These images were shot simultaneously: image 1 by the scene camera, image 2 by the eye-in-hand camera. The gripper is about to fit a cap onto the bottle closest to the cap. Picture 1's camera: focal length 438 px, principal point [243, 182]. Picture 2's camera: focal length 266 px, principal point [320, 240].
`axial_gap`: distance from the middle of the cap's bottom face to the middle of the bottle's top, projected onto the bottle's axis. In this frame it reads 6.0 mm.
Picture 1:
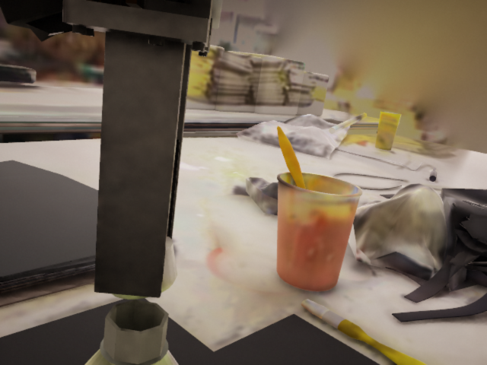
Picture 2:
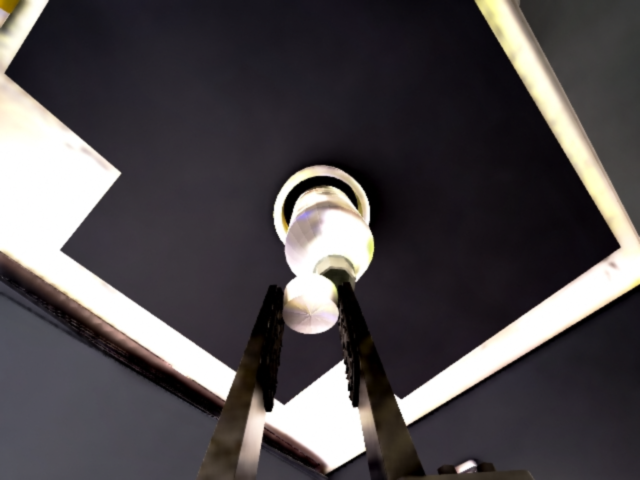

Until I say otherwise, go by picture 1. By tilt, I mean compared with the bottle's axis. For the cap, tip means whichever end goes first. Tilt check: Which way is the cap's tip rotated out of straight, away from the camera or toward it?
The tip is rotated 2° toward the camera.
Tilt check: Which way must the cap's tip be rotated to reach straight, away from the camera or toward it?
The tip must be rotated 2° away from the camera.
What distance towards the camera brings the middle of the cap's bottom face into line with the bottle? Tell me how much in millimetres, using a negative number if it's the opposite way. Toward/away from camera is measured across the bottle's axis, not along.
14
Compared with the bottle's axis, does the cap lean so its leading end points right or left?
right
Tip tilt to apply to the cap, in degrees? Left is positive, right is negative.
+12°
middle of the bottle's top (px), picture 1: [138, 315]
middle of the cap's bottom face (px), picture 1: [142, 283]
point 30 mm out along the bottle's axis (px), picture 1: [145, 242]
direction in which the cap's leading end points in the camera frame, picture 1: [0.06, 0.97, 0.24]
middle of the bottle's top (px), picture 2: [336, 284]
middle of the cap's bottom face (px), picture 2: [310, 292]
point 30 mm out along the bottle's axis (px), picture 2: [341, 316]
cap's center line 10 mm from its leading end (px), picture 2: [310, 305]
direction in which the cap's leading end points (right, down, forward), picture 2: [-0.02, -0.52, 0.85]
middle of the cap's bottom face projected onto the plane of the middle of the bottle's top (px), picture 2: [310, 286]
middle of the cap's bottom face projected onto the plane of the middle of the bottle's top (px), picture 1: [141, 296]
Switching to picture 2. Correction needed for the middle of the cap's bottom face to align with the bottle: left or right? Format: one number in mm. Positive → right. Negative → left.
14
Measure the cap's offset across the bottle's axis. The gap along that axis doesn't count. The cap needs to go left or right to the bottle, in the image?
Right
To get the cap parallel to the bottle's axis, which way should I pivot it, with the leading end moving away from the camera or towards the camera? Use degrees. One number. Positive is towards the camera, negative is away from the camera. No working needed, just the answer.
-12
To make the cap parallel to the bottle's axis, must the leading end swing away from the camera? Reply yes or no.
yes
